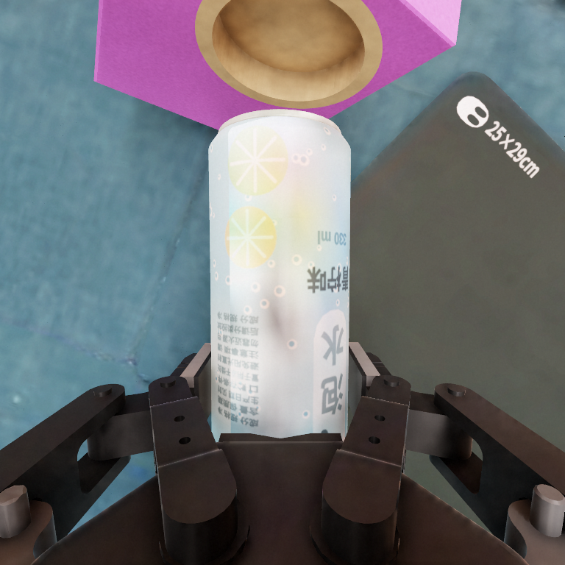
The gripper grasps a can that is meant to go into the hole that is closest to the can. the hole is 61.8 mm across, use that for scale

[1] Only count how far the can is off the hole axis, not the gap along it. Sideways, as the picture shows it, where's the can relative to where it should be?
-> Too far right

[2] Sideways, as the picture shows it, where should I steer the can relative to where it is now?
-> Further left

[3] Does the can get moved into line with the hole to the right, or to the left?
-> left

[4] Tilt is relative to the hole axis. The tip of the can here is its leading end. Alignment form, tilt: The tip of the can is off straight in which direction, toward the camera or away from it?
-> The tip is off straight by 4° toward the camera.

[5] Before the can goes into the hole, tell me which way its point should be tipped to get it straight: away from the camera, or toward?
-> Away

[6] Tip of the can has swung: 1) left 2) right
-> 1

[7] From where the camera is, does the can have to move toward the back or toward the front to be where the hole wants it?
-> back
